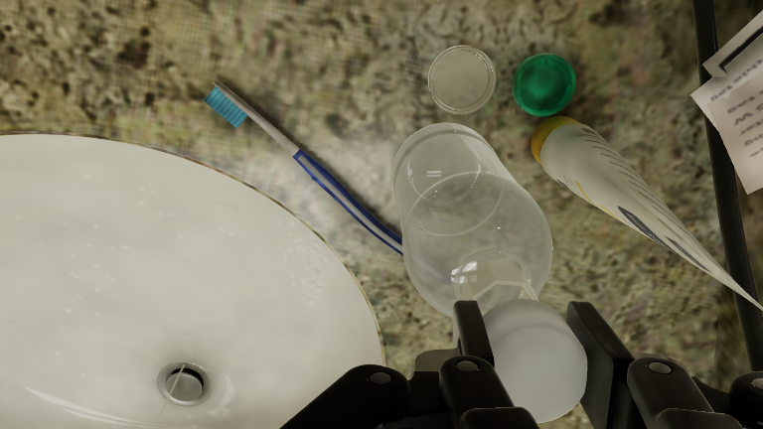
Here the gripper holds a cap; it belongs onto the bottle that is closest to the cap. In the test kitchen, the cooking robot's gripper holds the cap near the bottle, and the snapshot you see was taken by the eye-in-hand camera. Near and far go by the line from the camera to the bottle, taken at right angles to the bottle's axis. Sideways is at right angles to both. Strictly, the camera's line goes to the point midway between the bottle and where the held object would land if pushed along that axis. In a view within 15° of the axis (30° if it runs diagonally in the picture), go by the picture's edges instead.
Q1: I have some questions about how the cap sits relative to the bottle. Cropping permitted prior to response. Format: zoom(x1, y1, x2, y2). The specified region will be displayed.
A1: zoom(420, 219, 630, 429)
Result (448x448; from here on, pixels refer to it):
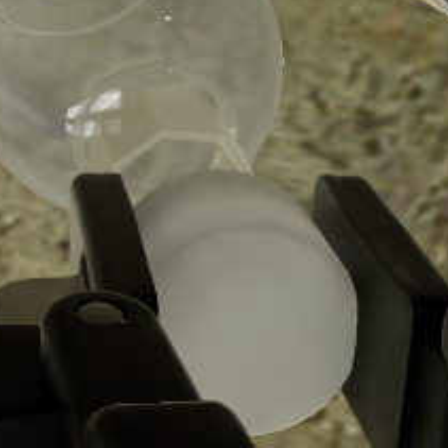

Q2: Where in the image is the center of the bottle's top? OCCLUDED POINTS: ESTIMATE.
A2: (178, 195)

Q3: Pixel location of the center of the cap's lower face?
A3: (215, 270)

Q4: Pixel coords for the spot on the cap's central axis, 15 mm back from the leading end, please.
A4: (239, 320)

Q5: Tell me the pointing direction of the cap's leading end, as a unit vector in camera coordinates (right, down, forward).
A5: [0.04, -0.18, 0.98]

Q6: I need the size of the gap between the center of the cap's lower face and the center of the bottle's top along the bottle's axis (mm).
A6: 22.3 mm

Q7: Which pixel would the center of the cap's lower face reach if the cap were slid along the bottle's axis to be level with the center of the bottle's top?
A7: (178, 185)

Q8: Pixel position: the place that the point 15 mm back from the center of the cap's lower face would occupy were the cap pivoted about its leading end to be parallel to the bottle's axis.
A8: (245, 340)

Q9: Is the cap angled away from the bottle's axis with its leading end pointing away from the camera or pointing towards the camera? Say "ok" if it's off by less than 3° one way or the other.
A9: Away

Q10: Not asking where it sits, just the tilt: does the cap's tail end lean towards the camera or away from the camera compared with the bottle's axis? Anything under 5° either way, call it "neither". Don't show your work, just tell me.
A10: Towards

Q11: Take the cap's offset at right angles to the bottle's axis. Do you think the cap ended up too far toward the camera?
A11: Yes
